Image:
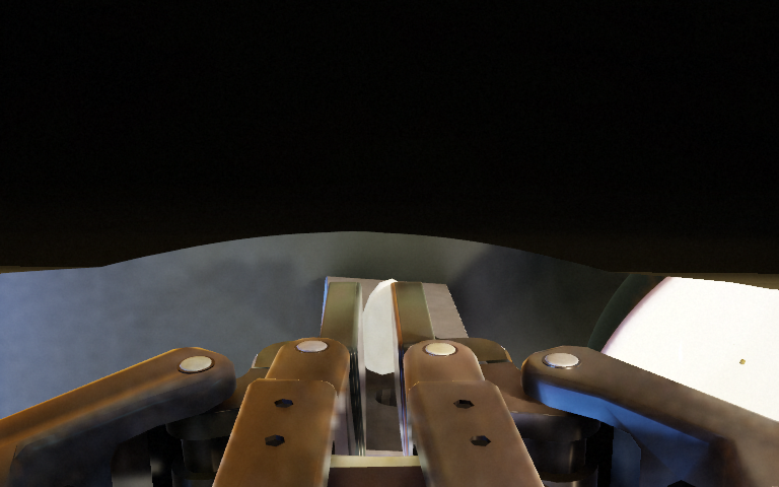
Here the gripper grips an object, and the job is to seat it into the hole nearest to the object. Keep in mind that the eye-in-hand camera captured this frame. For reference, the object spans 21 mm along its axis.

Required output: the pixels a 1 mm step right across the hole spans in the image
4.8
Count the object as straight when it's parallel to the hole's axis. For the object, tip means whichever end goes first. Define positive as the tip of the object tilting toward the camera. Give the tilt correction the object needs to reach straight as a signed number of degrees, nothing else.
-7
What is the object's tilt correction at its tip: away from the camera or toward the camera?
The tip needs 7° away from the camera.
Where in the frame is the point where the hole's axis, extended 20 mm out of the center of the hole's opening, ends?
(425,310)
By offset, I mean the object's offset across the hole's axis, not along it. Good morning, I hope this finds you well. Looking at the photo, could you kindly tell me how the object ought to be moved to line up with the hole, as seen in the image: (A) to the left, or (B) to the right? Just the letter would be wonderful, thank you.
B
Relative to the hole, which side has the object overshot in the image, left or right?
Left
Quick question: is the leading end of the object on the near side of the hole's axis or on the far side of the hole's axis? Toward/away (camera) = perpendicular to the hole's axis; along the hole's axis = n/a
far side
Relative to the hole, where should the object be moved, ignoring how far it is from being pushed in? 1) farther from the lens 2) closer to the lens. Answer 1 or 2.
2
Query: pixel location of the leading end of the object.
(381,374)
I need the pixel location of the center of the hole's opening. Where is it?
(414,398)
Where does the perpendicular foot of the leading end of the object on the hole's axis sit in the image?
(415,386)
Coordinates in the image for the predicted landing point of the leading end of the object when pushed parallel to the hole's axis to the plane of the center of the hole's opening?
(380,386)
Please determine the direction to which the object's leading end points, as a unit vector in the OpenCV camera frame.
[-0.10, 0.98, 0.19]
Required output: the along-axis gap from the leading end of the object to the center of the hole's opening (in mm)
2.9
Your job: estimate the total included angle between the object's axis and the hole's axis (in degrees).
7
